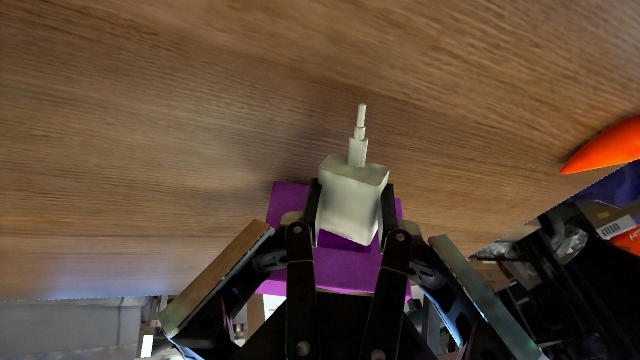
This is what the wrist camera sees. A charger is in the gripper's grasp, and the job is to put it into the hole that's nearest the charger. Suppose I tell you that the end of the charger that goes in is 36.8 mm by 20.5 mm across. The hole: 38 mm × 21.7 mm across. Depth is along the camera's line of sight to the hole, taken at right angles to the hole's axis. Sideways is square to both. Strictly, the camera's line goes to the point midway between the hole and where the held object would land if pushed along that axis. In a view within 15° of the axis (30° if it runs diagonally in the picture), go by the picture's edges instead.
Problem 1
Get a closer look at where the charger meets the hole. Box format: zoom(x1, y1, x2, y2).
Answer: zoom(200, 40, 480, 320)
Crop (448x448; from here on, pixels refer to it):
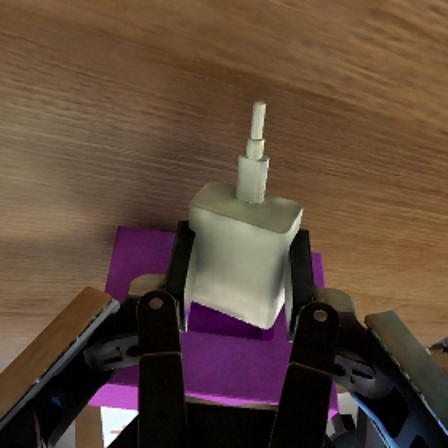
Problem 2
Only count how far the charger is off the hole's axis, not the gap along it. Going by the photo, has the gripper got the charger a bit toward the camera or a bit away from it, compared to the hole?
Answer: A bit toward the camera, 3.3 mm.
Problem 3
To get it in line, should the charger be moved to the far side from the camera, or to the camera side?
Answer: To the far side from the camera, 3.3 mm.
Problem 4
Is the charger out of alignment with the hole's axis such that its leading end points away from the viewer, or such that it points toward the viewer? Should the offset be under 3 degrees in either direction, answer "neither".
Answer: toward
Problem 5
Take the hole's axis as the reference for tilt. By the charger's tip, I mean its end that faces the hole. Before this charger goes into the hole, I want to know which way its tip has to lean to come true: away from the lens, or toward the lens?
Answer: Away from the lens
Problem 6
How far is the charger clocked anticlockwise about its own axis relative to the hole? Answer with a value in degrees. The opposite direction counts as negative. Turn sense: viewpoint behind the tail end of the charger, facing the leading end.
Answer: -25
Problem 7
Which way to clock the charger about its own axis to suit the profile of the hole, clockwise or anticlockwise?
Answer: anticlockwise
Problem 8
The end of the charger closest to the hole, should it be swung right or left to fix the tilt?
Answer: It should be swung left.
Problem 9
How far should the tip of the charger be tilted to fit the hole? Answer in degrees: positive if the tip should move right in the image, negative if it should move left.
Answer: -12°
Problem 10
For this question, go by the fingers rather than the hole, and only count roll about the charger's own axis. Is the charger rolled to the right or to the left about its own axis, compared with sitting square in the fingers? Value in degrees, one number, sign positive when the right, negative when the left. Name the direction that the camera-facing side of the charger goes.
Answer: -21
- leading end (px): (234, 313)
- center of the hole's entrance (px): (231, 313)
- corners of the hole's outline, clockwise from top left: (190, 286), (272, 297), (274, 341), (186, 330)
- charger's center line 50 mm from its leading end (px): (244, 218)
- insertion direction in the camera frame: [-0.14, 0.61, 0.78]
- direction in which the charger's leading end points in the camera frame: [-0.02, 0.80, 0.61]
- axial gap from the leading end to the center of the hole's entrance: 6.8 mm
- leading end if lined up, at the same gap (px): (234, 306)
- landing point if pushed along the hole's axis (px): (231, 320)
